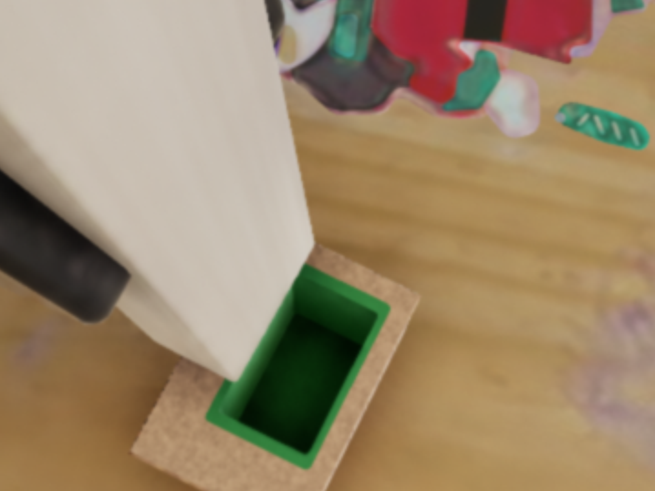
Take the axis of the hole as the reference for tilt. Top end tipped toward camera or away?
away
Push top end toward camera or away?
toward
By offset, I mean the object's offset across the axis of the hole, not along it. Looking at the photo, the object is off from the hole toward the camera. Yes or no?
No
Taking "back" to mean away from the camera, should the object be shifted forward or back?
forward
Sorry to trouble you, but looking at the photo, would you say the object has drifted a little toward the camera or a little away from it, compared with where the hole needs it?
away
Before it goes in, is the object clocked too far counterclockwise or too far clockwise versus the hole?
clockwise
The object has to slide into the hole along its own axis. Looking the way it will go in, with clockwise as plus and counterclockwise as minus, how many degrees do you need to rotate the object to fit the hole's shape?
-2°
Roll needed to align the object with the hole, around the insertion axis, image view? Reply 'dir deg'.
ccw 2
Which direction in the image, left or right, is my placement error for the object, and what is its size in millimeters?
Left, 7 mm
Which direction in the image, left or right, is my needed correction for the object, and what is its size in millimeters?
Right, 7 mm
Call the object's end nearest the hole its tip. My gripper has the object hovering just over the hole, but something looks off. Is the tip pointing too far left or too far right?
Too far right.
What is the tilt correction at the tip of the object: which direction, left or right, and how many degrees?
Left, 5°
